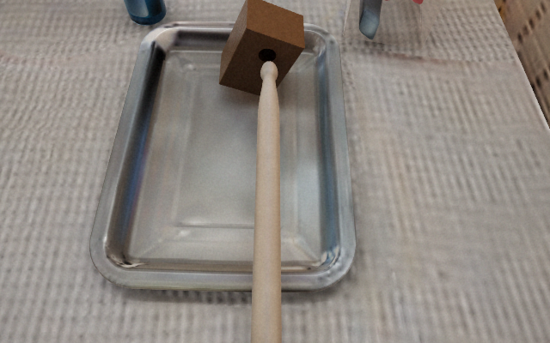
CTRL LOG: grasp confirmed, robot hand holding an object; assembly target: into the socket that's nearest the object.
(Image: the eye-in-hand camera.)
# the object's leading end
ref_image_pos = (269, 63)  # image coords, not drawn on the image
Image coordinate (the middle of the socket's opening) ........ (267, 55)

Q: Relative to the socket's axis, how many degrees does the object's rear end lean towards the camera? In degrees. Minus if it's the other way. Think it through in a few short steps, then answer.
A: If it were straight, the object would be seen about 46° from end-on
It's seen about 40° from end-on
Its rear end leans 46 - 40 = 6° closer to the camera, so its leading end points farther from the camera
=> 6
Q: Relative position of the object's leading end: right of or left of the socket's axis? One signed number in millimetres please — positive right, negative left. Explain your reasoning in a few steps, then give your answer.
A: Leading end at (269, 63), socket at (267, 55)
Gap along the axis ≈ 8.5 mm
Pushed straight in, it lands at (269, 55)
Its miss has a component of 2.1 px right
Scale that way ≈ 1.24 px/mm
Offset = 2.1 / 1.24 = 1.7 mm
=> 1.7
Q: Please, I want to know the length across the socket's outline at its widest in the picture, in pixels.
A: 18 px
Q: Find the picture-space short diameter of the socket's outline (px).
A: 13 px
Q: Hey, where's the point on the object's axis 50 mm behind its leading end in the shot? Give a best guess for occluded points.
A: (268, 110)
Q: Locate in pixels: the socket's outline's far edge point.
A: (267, 61)
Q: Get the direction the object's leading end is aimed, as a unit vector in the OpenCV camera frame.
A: [0.00, -0.83, 0.56]
